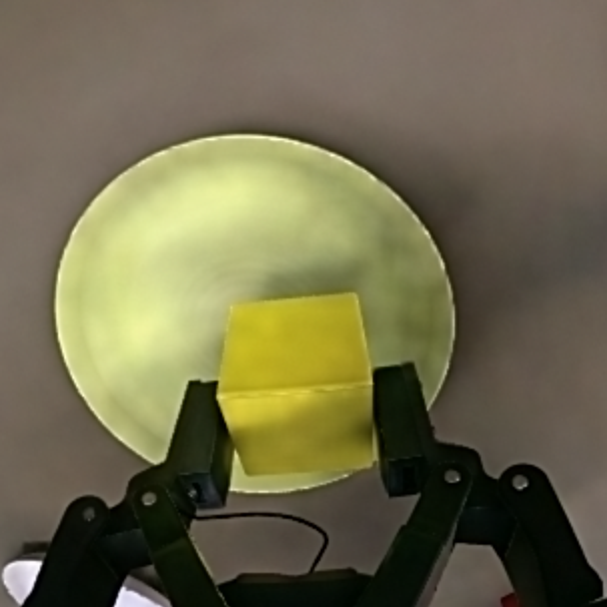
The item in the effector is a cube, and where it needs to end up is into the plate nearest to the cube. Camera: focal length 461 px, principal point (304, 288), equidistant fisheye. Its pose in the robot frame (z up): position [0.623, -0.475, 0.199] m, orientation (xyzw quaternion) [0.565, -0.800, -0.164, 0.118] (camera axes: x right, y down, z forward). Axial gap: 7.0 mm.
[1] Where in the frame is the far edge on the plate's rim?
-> (237, 488)
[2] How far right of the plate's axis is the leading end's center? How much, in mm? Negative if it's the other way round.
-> 22.4
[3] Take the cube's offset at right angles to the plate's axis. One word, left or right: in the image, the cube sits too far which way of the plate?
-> right
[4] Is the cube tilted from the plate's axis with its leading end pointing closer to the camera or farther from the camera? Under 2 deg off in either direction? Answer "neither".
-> Closer
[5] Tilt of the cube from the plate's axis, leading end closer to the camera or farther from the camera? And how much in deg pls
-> 12 deg closer
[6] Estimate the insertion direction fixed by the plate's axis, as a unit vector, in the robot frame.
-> [0.00, 0.00, -1.00]
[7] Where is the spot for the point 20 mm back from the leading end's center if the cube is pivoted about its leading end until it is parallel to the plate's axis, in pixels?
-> (299, 369)
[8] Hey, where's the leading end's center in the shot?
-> (300, 343)
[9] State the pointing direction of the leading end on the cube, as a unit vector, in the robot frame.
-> [0.20, -0.05, -0.98]
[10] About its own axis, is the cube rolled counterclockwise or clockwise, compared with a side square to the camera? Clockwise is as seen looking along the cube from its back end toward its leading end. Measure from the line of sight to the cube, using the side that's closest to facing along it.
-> Counterclockwise
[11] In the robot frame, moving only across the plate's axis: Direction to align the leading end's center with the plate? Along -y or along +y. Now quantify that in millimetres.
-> 25.0 mm +y
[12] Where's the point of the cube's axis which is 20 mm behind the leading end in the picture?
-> (300, 378)
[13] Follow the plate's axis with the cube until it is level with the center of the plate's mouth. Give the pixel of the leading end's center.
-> (300, 335)
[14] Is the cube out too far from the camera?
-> No
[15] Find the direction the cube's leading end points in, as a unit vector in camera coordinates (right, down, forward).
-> [-0.02, -0.58, 0.82]
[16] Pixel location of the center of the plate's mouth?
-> (246, 351)
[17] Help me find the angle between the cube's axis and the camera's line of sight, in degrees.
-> 42
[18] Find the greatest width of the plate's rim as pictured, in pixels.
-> 393
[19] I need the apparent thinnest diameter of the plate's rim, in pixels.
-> 345
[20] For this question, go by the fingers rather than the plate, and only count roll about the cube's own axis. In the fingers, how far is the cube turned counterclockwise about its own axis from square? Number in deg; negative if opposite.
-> -1
